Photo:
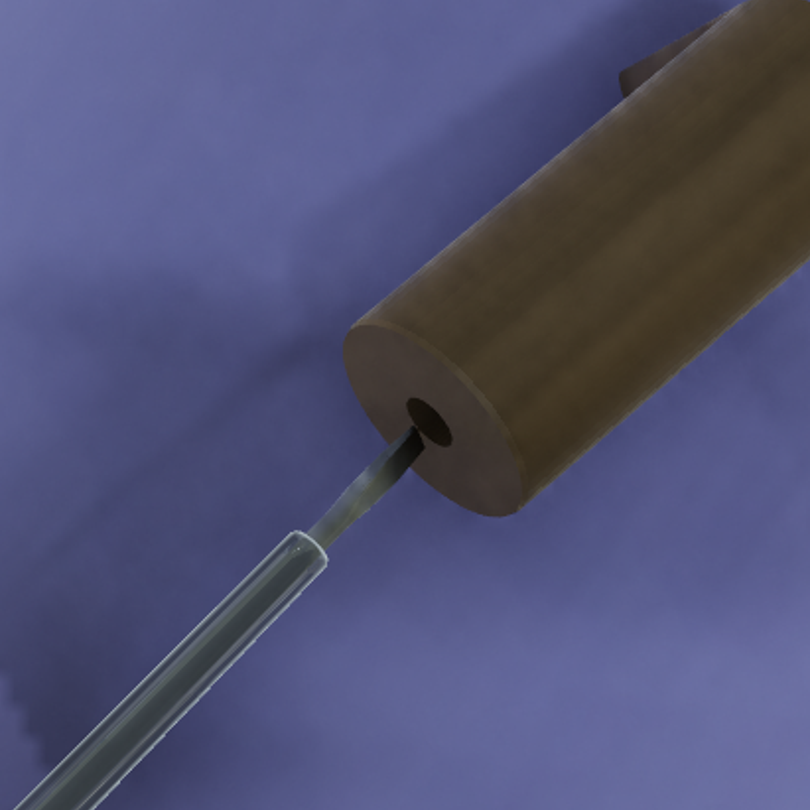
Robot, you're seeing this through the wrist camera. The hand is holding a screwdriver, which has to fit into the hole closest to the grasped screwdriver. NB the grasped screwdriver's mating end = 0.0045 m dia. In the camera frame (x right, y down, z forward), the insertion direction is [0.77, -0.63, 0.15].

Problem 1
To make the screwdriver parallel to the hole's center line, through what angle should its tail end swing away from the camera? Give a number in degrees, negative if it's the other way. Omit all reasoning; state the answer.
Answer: 0
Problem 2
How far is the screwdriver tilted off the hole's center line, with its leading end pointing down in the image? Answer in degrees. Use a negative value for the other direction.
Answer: -5
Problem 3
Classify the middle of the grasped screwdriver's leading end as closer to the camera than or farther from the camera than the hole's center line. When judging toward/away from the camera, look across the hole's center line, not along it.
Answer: closer
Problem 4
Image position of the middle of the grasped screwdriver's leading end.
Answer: (419,436)
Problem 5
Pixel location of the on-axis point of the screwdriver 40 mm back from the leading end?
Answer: (111,750)
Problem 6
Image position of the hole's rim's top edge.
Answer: (408,398)
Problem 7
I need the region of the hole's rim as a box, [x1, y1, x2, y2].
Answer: [406, 397, 452, 446]
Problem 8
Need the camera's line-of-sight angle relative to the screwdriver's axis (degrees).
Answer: 68°
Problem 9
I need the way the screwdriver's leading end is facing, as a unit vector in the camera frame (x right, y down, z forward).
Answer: [0.71, -0.69, 0.16]
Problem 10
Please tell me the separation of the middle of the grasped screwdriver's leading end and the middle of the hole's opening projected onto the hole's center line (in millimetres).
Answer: 3.1 mm
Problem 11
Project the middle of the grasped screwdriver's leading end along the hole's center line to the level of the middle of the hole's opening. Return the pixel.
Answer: (444,415)
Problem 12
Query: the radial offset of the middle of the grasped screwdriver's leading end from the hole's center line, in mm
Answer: 3.5 mm
